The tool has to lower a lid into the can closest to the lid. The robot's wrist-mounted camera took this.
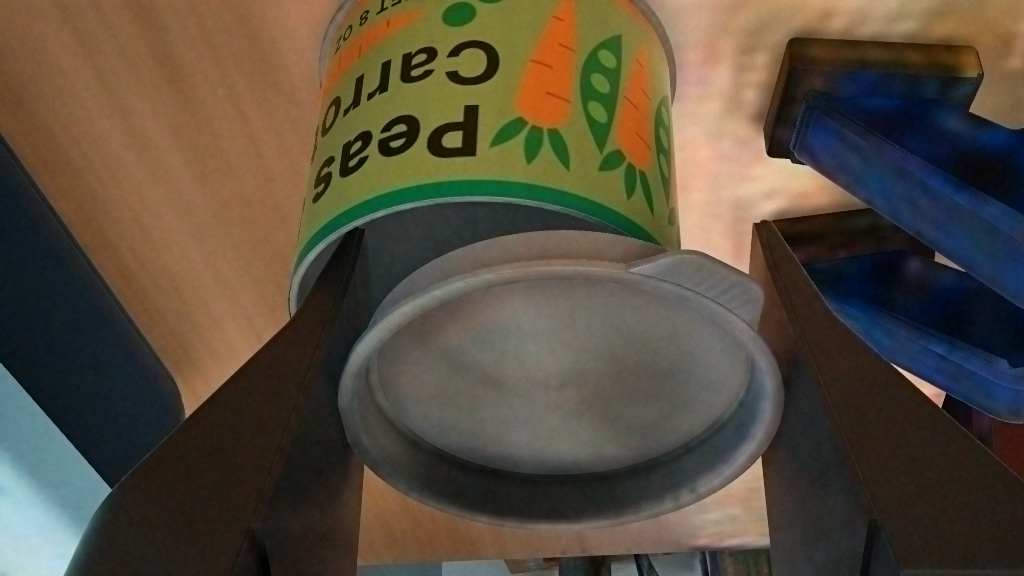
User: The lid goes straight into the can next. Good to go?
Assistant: Not yet. Tilt the lid's rear end 6° away from the camera, pivoting on its leading end. Move the lid 11.4 mm left and 5.4 mm away from the camera. Then push it straight in.
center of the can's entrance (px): [486, 323]
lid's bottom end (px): [558, 365]
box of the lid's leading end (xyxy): [363, 228, 756, 472]
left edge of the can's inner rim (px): [297, 318]
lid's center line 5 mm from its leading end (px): [559, 391]
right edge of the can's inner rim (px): [677, 327]
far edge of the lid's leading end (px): [552, 473]
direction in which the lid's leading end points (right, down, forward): [0.01, -0.75, 0.66]
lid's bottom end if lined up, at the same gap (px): [484, 381]
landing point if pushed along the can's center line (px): [559, 305]
